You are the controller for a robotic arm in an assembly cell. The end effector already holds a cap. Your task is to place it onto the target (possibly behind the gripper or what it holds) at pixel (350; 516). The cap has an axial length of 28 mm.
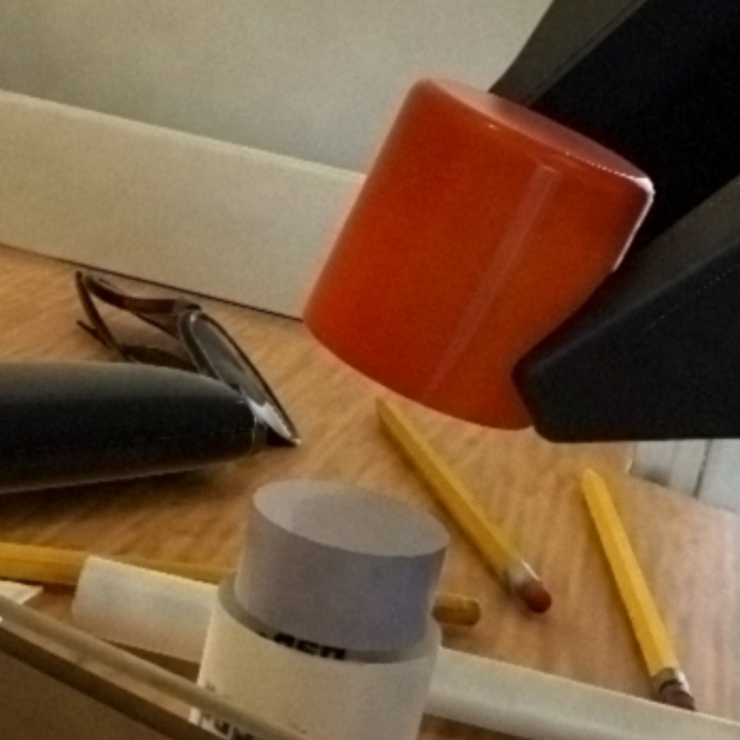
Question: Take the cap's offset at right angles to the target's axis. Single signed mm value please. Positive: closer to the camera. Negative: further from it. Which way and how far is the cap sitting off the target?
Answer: 2.8

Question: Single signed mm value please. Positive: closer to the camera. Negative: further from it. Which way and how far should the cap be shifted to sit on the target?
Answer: -2.8

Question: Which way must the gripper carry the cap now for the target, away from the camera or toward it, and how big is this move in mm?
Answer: Away from the camera, 2.8 mm.

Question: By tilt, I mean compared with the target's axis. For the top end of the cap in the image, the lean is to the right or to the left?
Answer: right

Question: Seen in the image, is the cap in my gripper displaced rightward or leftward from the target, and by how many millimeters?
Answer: Rightward, 3.5 mm

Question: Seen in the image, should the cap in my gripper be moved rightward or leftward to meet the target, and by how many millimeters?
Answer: Leftward, 3.5 mm

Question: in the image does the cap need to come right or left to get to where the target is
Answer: left
